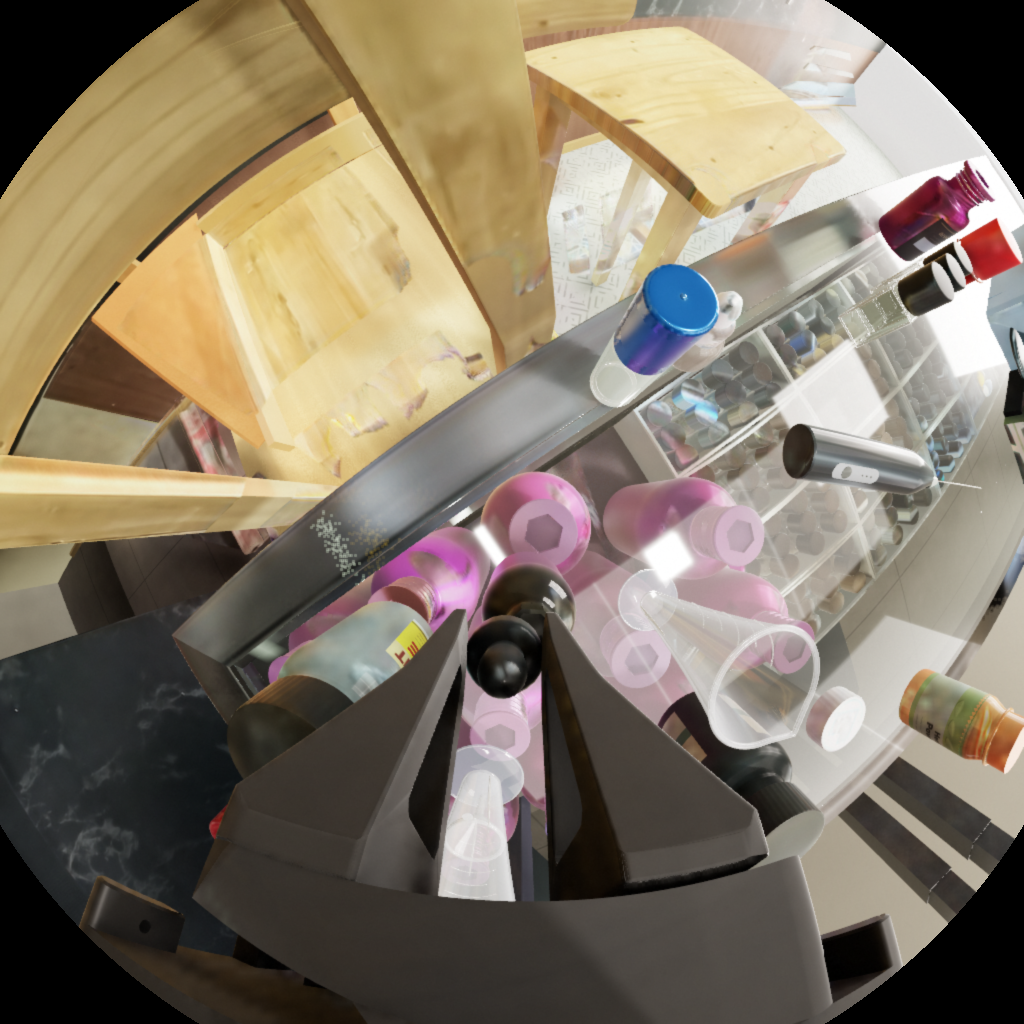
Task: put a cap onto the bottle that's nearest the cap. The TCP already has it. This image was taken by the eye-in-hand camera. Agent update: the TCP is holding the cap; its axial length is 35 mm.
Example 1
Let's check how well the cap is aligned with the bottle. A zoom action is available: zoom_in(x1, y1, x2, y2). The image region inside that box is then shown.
zoom_in(390, 600, 570, 780)
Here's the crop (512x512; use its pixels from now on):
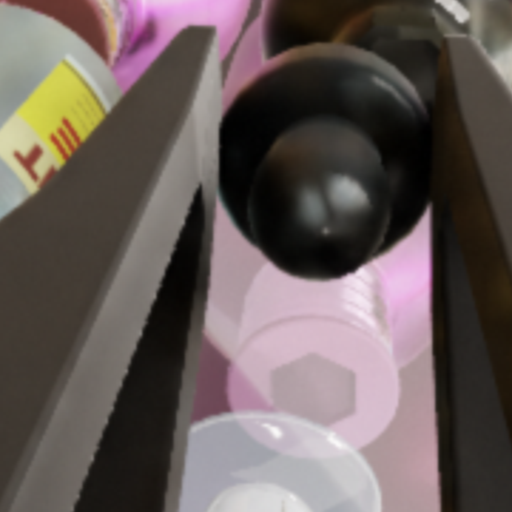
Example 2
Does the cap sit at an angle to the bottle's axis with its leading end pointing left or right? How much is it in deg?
0°
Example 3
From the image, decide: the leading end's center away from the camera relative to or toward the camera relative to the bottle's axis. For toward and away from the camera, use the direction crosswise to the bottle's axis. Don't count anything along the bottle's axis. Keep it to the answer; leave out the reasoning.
away
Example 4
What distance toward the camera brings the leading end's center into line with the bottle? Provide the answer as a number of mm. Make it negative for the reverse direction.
3.9
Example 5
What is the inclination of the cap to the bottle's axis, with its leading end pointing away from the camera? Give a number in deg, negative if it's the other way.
9
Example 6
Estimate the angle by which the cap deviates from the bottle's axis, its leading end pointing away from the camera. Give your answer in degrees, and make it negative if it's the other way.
9
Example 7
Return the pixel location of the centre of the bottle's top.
[401, 96]
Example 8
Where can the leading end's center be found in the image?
[327, 142]
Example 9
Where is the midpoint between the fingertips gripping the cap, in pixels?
[328, 79]
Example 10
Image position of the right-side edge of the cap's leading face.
[430, 141]
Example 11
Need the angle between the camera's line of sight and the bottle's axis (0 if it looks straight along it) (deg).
18°
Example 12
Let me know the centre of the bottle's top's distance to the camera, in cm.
13.0 cm
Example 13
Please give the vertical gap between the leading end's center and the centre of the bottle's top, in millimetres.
4.0 mm
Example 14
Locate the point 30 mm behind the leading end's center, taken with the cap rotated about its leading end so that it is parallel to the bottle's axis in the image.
[316, 265]
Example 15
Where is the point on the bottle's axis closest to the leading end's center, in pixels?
[402, 108]
